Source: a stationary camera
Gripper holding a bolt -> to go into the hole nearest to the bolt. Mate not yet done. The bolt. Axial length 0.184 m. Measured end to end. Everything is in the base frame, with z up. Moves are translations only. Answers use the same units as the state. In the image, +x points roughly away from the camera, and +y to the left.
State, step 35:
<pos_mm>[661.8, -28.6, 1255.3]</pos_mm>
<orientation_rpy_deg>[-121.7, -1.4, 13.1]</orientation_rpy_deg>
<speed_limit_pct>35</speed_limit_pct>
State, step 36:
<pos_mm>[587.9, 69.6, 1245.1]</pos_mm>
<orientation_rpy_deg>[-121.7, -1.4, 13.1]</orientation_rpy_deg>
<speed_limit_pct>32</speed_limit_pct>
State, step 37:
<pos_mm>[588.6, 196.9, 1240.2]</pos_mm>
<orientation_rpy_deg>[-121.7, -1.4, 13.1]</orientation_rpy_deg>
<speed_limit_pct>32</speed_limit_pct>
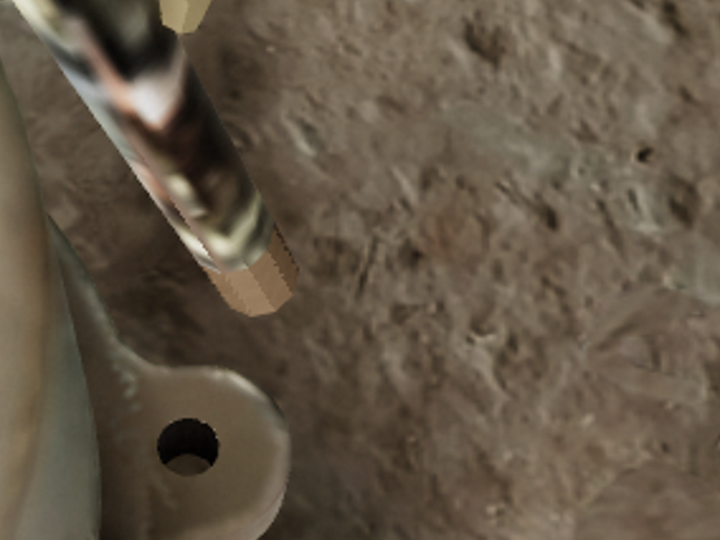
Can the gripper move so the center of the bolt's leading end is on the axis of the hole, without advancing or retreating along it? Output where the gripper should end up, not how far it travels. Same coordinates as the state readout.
[589.6, 201.6, 1240.2]
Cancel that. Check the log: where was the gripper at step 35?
[661.8, -28.6, 1255.3]
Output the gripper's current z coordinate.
1240.2 mm
